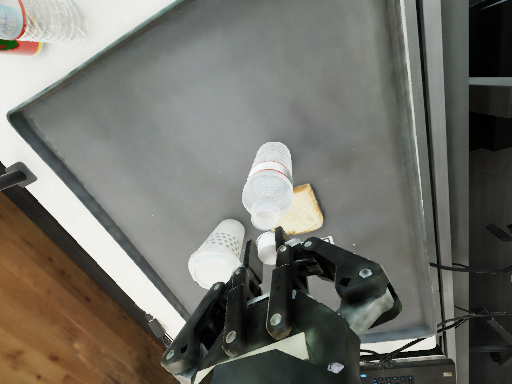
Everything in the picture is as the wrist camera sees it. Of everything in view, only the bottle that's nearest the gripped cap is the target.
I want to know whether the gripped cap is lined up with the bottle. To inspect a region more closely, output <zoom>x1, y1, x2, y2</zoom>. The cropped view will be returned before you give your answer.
<zoom>200, 180, 300, 280</zoom>
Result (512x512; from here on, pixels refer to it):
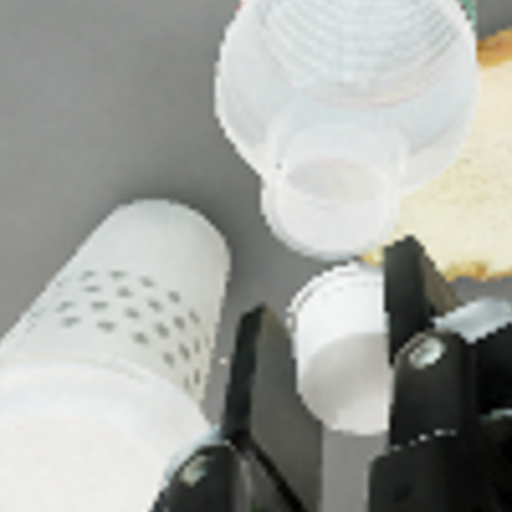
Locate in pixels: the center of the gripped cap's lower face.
x=361, y=319
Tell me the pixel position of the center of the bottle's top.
x=331, y=206
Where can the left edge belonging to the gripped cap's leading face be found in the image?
x=288, y=318
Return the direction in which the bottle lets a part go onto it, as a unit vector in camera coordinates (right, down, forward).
[0.11, -0.47, 0.88]
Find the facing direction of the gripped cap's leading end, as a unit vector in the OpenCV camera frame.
[-0.04, -0.49, 0.87]
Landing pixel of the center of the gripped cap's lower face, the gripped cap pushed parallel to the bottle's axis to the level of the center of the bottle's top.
x=365, y=271
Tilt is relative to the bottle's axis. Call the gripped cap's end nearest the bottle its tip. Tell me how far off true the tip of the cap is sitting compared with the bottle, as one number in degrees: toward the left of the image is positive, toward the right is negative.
8°
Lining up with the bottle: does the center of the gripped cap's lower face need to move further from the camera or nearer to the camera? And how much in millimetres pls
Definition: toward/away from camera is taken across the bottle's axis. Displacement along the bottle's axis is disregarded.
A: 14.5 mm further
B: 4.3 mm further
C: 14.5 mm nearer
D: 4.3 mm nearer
C
